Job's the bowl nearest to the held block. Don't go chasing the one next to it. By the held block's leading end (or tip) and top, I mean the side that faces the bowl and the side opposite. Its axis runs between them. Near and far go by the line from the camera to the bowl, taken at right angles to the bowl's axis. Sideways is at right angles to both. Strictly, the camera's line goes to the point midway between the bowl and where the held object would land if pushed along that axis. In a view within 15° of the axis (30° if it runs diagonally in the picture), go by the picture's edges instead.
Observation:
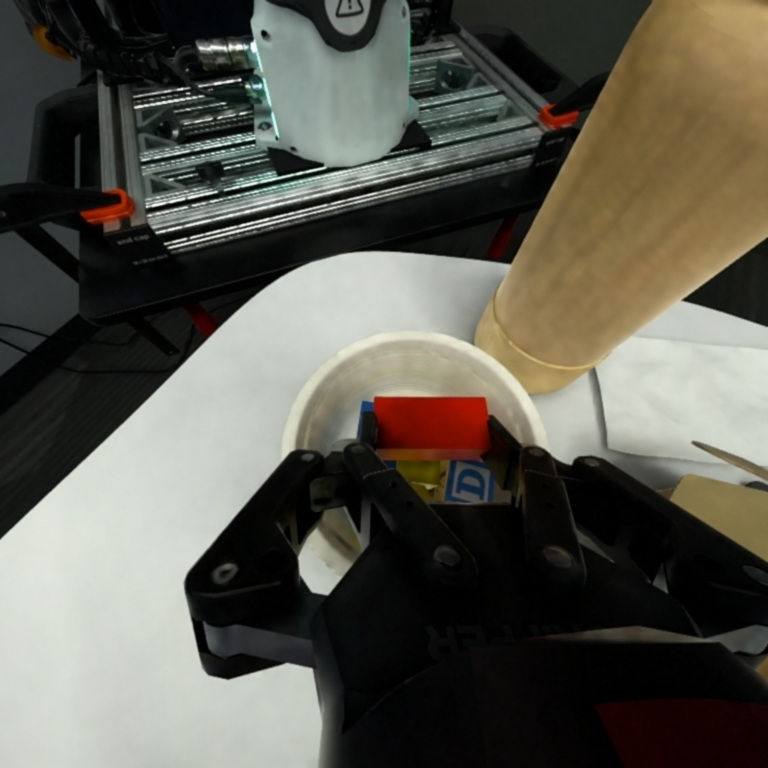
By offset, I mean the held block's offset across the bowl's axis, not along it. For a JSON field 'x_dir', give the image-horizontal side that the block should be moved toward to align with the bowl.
left
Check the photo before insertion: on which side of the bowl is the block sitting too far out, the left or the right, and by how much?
The right, 2 mm
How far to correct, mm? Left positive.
2 mm
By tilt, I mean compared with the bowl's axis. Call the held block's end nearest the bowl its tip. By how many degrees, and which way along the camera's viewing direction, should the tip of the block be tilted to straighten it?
2° away from the camera
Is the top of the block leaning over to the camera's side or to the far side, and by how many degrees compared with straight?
To the far side, 2 degrees.
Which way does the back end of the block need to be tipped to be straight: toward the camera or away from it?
The back end needs to be tipped toward the camera.
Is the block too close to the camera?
No.
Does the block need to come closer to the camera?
Yes.
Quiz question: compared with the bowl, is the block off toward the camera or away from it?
Away from it
